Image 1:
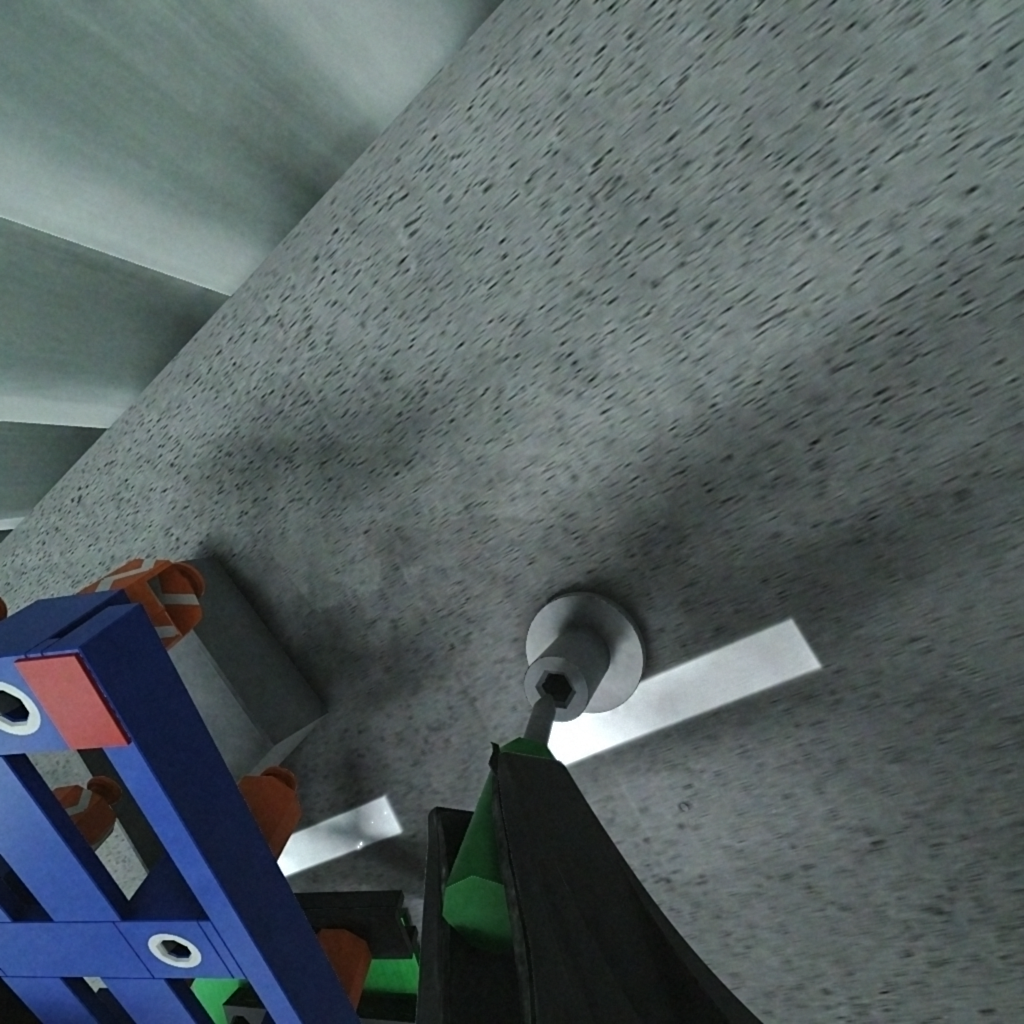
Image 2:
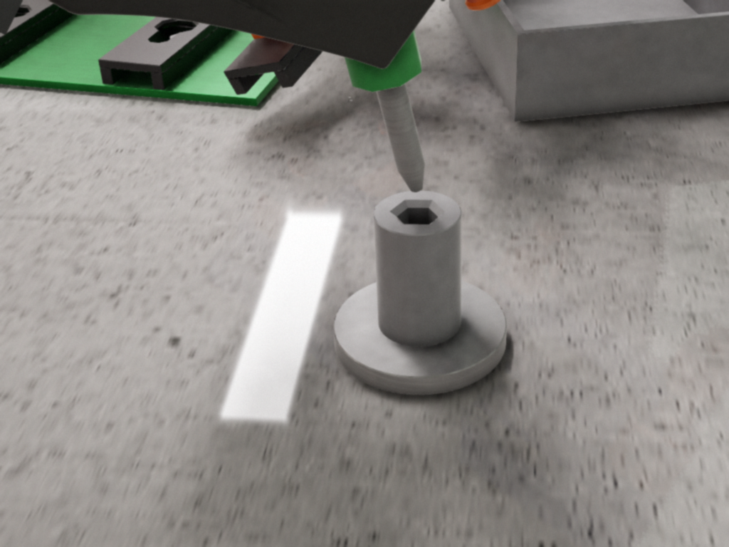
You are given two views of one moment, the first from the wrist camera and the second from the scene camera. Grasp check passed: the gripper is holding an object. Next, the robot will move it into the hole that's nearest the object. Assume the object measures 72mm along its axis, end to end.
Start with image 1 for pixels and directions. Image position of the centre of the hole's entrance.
(555, 689)

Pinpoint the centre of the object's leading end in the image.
(547, 697)

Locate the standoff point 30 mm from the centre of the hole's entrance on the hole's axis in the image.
(522, 733)

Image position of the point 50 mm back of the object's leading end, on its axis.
(512, 821)

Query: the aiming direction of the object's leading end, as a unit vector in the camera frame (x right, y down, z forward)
[0.22, -0.21, 0.95]

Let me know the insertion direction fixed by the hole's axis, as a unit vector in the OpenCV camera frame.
[0.37, -0.08, 0.92]

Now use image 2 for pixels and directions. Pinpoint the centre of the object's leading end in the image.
(416, 189)

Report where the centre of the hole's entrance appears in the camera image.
(417, 211)

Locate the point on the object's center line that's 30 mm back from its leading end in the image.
(389, 81)

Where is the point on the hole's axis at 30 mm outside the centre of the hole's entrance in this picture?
(414, 100)

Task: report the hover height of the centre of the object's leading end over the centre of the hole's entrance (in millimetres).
5.9 mm

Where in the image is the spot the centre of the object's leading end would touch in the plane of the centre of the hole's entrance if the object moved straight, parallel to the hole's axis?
(417, 210)

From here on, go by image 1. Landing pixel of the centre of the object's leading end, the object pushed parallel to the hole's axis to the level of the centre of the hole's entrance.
(553, 690)

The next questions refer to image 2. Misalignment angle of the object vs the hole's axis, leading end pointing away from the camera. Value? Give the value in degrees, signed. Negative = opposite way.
3

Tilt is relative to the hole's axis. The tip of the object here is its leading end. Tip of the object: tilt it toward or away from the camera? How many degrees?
Toward, 3°

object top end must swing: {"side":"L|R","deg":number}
{"side":"R","deg":11}

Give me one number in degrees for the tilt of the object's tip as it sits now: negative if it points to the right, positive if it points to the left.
-11°

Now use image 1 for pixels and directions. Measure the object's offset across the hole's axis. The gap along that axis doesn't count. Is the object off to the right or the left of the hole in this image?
The left

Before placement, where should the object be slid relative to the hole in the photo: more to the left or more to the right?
It should be slid more to the right.
